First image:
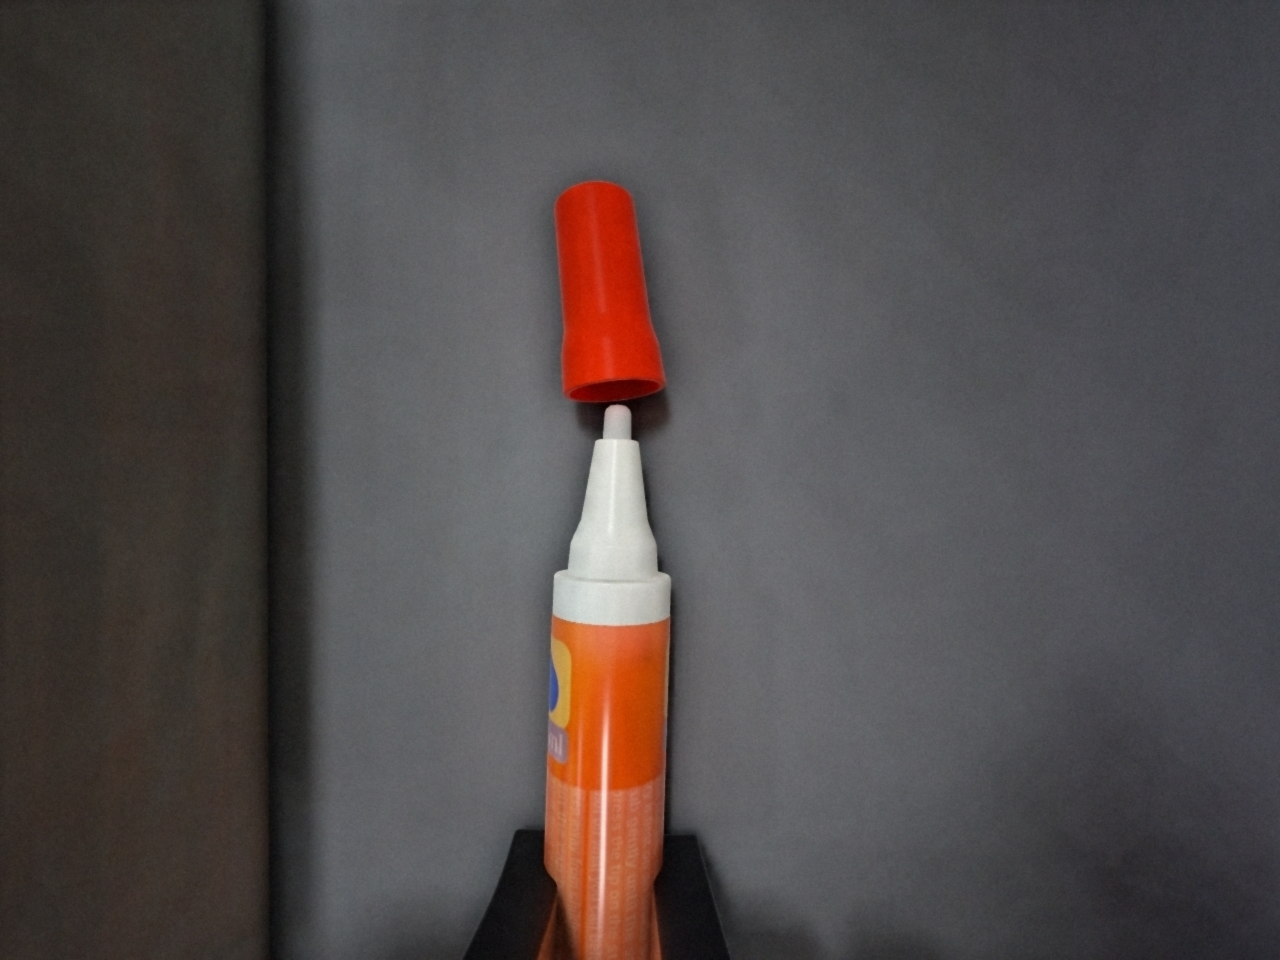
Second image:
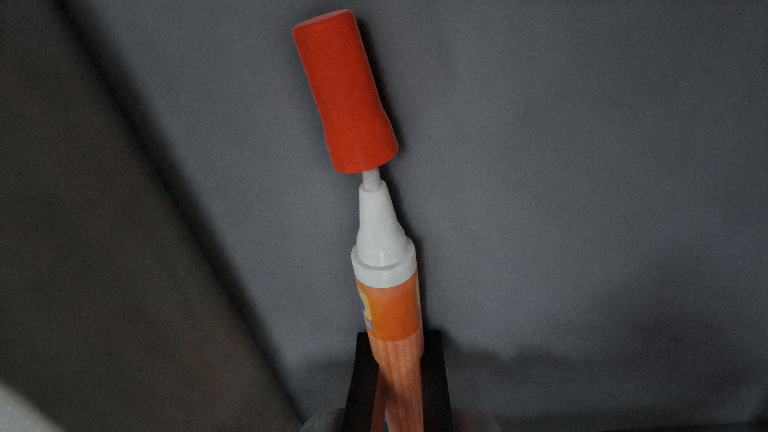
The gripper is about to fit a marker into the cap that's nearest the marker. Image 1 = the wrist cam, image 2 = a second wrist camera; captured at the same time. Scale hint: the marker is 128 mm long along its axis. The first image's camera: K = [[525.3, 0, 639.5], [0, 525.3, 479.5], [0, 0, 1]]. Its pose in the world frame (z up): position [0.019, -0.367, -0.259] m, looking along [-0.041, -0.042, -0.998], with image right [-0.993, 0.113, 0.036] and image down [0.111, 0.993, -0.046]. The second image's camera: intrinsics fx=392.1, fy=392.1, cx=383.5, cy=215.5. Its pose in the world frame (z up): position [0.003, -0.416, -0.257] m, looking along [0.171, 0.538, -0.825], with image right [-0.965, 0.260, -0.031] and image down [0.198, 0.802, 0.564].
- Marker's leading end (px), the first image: x=618, y=405
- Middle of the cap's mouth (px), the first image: x=614, y=391
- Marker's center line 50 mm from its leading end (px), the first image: x=606, y=772
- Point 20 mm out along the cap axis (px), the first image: x=630, y=532
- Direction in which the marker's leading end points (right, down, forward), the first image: [0.03, -1.00, 0.05]
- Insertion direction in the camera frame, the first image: [-0.11, -0.99, 0.04]
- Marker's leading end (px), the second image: x=369, y=165
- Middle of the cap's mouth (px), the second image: x=365, y=155
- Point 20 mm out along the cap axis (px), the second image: x=389, y=229
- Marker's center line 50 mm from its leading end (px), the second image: x=393, y=322
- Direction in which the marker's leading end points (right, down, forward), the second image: [-0.12, -0.83, -0.55]
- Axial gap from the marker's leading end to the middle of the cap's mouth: 2.2 mm
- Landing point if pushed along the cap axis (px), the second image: x=366, y=156
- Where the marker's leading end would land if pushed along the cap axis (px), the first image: x=616, y=390

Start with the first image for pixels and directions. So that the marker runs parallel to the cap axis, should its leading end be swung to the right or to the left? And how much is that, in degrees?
Left, 8°

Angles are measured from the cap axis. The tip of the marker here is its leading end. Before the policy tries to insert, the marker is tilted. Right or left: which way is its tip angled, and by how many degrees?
Right, 8 degrees

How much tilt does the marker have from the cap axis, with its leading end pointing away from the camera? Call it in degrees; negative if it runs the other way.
1
